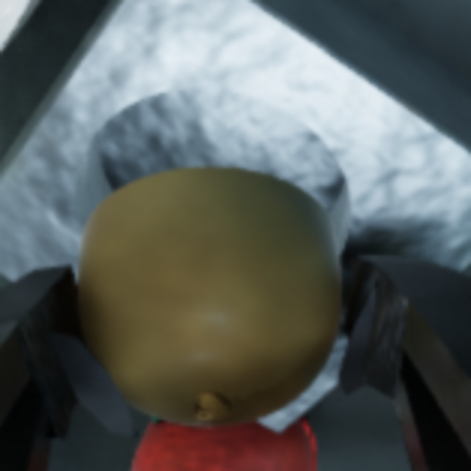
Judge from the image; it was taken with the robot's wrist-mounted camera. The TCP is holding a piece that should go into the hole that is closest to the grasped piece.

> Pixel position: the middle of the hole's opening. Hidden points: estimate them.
[209, 212]

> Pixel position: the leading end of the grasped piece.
[206, 248]

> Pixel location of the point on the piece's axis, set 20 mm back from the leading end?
[210, 342]

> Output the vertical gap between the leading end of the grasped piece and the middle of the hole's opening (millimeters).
7.1

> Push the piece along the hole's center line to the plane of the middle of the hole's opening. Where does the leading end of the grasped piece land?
[211, 225]

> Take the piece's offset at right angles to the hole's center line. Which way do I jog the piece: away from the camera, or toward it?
toward

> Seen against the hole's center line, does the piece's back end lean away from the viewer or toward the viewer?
Away

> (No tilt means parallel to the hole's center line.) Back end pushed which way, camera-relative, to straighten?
Toward the camera.

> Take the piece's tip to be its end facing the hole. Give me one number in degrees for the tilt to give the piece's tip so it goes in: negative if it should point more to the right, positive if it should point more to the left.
-11°

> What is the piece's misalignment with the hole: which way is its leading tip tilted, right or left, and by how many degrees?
Left, 11 degrees

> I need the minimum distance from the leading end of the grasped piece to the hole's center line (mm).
2.8
